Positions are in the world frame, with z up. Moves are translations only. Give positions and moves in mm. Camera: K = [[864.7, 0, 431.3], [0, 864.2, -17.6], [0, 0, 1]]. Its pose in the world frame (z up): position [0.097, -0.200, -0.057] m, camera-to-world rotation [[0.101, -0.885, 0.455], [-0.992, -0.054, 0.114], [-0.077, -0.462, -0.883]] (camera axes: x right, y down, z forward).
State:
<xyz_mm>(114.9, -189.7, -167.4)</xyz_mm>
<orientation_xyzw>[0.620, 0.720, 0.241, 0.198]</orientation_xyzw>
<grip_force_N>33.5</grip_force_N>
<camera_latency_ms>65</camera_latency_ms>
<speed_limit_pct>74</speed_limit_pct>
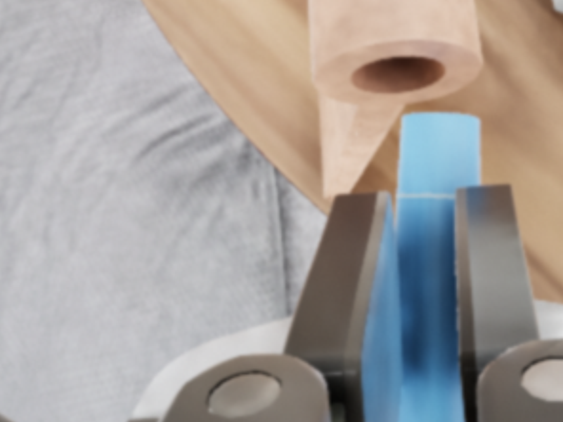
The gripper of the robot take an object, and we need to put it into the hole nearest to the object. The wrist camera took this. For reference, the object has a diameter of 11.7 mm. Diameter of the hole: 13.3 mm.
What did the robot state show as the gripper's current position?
(114.9, -189.7, -167.4)

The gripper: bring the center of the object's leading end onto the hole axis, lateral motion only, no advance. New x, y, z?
(113.8, -184.6, -170.1)
